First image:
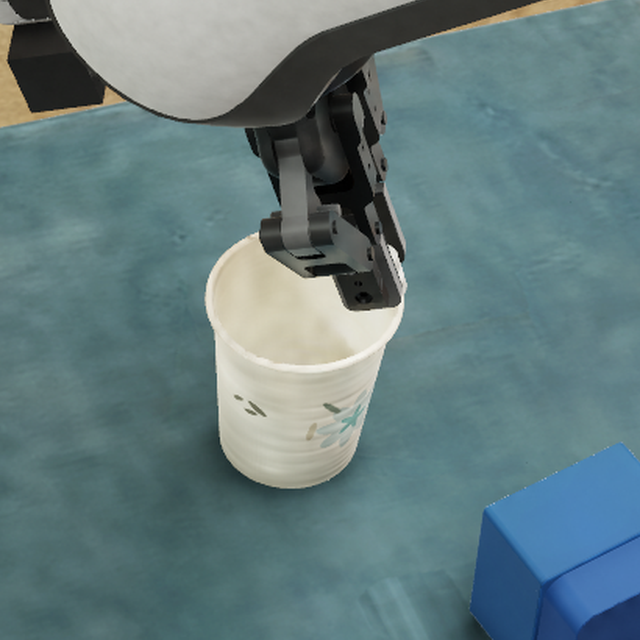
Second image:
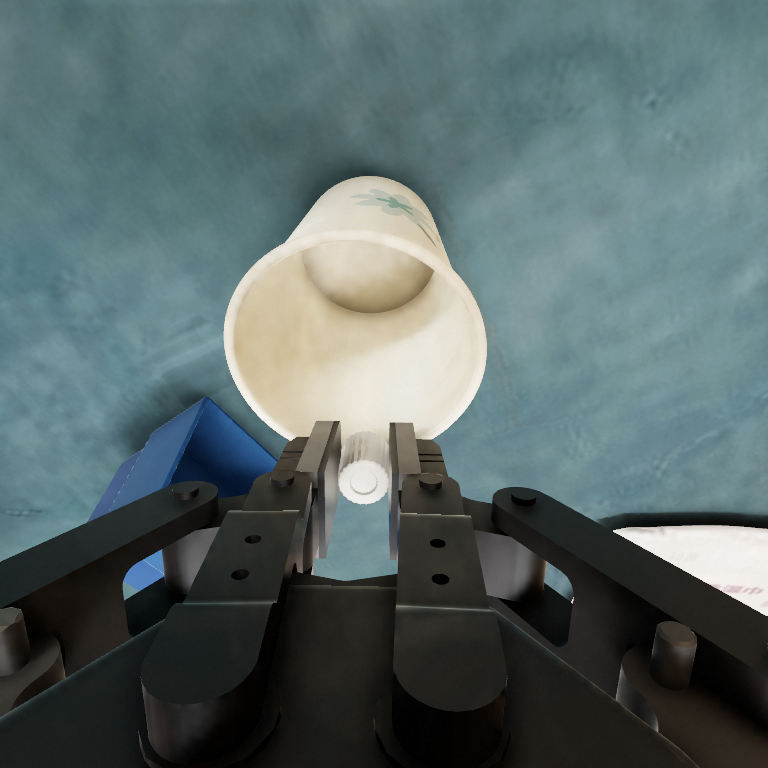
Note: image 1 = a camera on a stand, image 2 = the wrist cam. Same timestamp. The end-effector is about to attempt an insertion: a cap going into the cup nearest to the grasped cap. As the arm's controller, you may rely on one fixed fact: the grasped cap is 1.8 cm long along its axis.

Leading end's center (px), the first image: (387, 289)
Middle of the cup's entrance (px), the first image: (305, 297)
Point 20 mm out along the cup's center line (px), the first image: (307, 261)
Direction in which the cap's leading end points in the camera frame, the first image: [0.16, 0.69, 0.71]
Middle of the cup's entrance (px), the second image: (355, 359)
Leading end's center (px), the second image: (365, 453)
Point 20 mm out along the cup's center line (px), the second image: (351, 400)
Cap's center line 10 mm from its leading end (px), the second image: (364, 469)
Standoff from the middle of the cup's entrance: 5 mm
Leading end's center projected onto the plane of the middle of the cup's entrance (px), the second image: (366, 442)
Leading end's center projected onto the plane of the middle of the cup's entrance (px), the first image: (386, 298)

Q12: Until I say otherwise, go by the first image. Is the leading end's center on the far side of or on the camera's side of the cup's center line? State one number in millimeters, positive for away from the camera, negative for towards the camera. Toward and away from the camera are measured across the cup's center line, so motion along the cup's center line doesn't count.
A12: +3

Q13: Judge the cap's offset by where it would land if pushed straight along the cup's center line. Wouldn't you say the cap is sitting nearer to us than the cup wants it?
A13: No

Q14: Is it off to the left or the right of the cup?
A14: right

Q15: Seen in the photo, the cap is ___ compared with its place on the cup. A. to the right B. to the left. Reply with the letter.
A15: A

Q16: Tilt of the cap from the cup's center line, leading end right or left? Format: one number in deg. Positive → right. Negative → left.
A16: +14

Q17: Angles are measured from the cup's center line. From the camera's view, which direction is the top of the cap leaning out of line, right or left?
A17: Left
